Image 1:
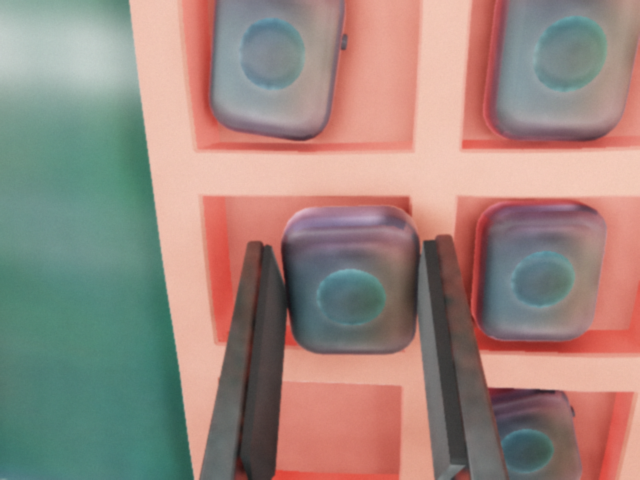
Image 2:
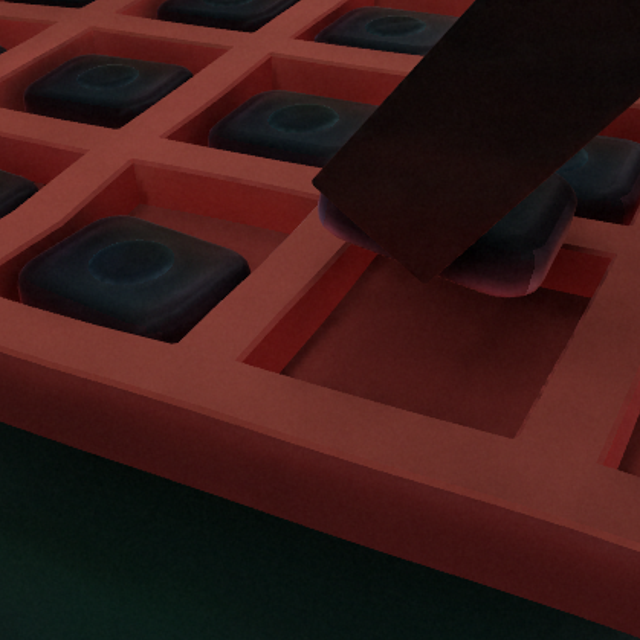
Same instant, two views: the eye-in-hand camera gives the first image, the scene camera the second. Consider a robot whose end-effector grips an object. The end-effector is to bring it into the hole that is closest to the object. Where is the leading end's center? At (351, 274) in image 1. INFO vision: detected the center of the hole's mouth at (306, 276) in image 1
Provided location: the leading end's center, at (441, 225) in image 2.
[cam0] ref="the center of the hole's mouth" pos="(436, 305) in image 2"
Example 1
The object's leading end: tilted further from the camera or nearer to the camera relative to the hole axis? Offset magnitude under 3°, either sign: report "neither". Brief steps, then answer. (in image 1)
Leading end at (351, 274)
10 mm back along its center line: (351, 293)
If it were straight, that would be at (351, 287)
The difference has a component of 6.3 px further from the camera
At about 3.17 px/mm, that's 6.3 / 3.17 = 2.0 mm
Its tail end leans asin(2.0 / 10) = 12° that way, so its leading end points nearer to the camera
=> Nearer
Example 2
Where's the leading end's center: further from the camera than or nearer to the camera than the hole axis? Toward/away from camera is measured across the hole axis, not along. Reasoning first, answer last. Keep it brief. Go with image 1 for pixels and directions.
Image 1: leading end at (351, 274), hole at (306, 276)
Image 2: leading end at (441, 225), hole at (436, 305)
Let g be the gap along the axis, d the offset away from image 1's camera, and s the offset to the right in image 1
s ≈ 14.2 mm
In image 1 it looks -4.4 mm out along the axis: 0.39 g + 0.92 d - 0.11 s = -4.4
In image 2 it looks 17.2 mm out along the axis: 0.83 g - 0.28 d + 0.48 s = 17.2
Solving: g = 10.0 mm, d = -7.3 mm
=> Nearer
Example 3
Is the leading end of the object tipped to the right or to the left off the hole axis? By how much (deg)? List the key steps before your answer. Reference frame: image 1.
Leading end at (351, 274)
10 mm back along its center line: (351, 293)
If it were straight, that would be at (351, 287)
The difference has a component of 1.3 px to the right
At about 3.45 px/mm, that's 1.3 / 3.45 = 0.4 mm
Its tail end leans asin(0.4 / 10) = 2° that way, so its leading end points to the left
=> Left, 2°
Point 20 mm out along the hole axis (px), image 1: (299, 301)
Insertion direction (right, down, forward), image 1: [0.08, -0.30, 0.95]
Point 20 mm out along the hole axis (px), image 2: (438, 221)
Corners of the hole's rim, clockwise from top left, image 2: (378, 207), (616, 254), (516, 440), (239, 362)
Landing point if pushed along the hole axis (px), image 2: (440, 265)
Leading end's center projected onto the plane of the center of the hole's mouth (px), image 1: (352, 263)
